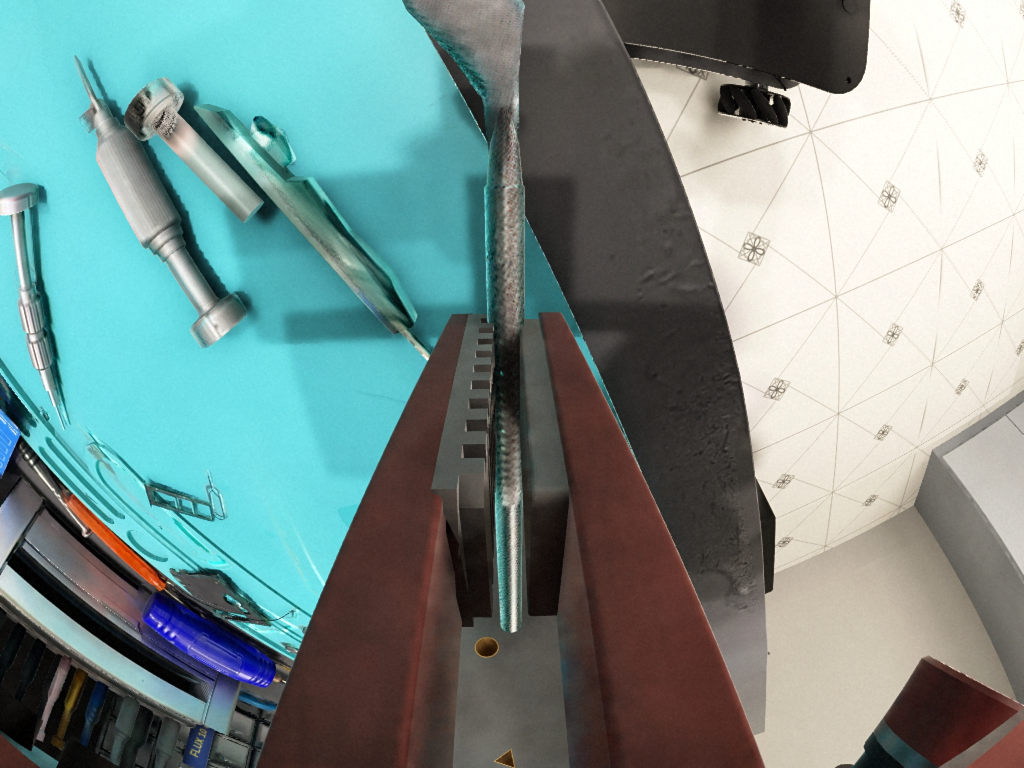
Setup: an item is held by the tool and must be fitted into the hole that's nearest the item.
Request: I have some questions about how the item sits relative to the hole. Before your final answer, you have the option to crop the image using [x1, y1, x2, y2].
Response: [440, 580, 570, 710]
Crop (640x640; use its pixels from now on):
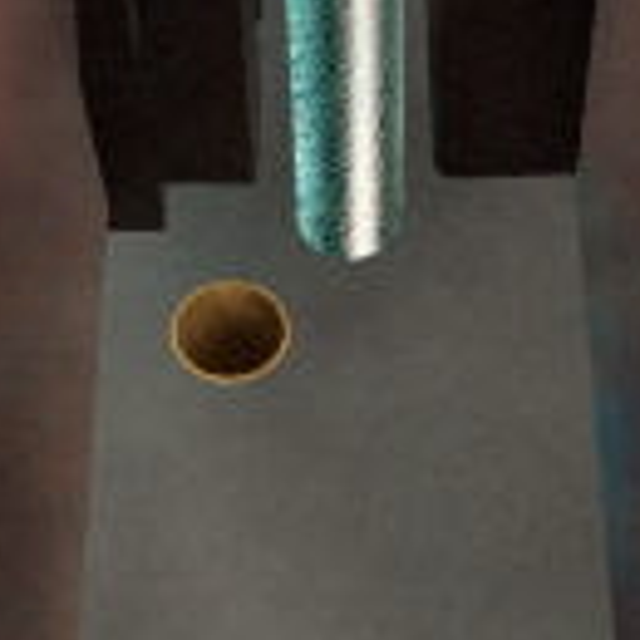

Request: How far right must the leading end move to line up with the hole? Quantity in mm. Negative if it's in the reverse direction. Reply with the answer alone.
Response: -7.1

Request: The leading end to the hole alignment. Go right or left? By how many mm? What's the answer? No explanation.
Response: left, 7.1 mm

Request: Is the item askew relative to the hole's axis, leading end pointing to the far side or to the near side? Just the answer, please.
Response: near side

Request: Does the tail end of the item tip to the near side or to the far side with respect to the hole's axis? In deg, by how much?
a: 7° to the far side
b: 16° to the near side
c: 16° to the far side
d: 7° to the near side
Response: a
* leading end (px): (349, 223)
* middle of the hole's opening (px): (230, 331)
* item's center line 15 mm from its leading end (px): (346, 61)
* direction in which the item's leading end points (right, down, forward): [0.01, 0.88, 0.47]
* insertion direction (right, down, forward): [0.02, 0.82, 0.57]
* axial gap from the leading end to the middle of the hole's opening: 15.3 mm
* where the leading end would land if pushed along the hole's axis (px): (355, 329)
